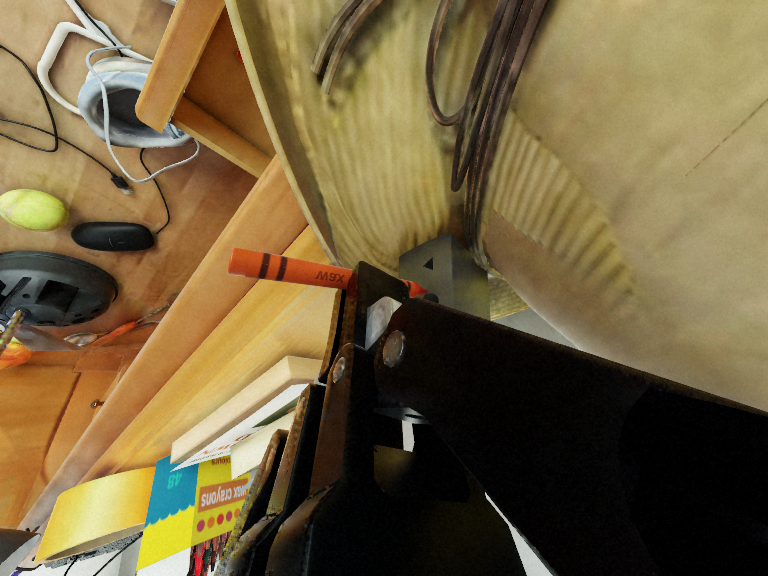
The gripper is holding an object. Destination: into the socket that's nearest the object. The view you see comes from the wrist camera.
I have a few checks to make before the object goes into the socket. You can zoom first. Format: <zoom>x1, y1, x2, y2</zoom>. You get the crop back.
<zoom>380, 250, 480, 350</zoom>
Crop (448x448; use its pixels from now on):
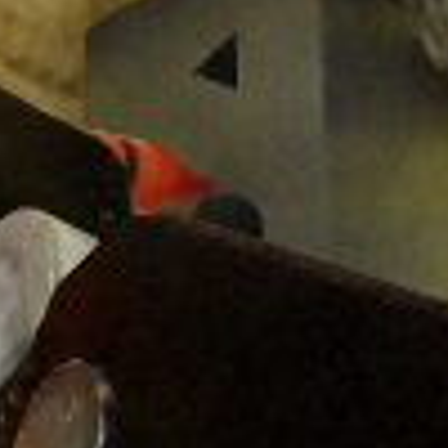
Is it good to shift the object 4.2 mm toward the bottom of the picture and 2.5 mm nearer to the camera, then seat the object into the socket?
Not yet. Swing the object's back end 3° toward the top of the picture, pivoting on its leading end. Then make that move, and guide it straight in.
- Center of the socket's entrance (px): (223, 231)
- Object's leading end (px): (205, 188)
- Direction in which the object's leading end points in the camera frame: [0.74, 0.11, 0.67]
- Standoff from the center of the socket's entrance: 1.5 mm
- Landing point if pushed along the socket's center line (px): (214, 190)
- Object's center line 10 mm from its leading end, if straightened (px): (144, 172)
